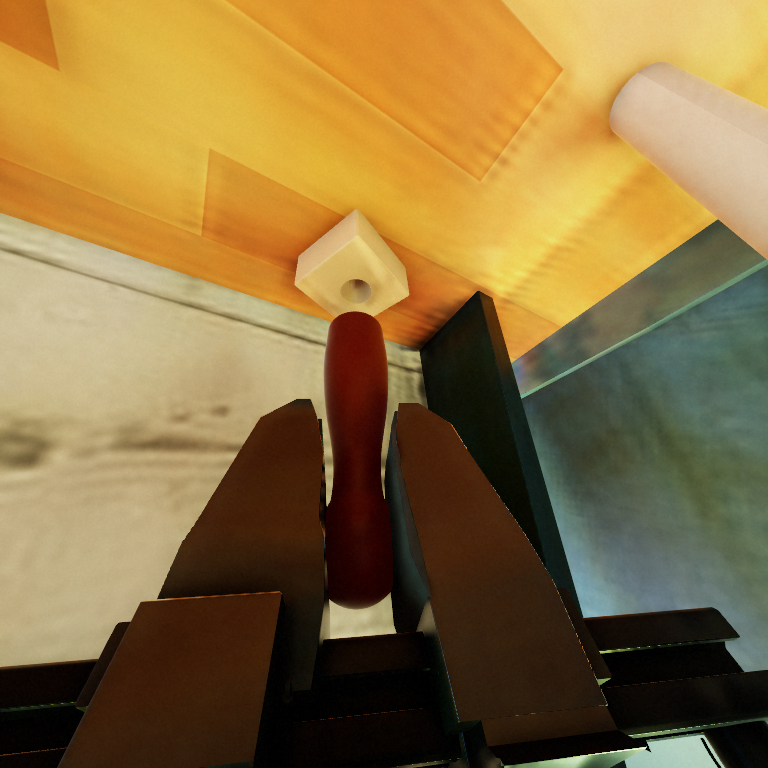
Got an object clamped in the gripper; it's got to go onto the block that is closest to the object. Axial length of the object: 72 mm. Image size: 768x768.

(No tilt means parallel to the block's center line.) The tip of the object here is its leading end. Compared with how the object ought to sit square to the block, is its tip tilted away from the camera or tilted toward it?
Away from the camera

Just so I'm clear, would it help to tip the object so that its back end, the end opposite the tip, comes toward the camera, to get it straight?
No
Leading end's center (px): (355, 332)
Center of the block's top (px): (353, 290)
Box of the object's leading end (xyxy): [328, 310, 382, 351]
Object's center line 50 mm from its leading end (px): (357, 485)
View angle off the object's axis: 41 degrees
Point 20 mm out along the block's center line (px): (354, 332)
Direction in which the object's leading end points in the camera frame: [-0.07, -0.77, 0.63]

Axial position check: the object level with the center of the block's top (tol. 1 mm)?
No
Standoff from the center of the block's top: 20.5 mm
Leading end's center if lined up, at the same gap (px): (354, 333)
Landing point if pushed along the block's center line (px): (355, 289)
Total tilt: 6 degrees
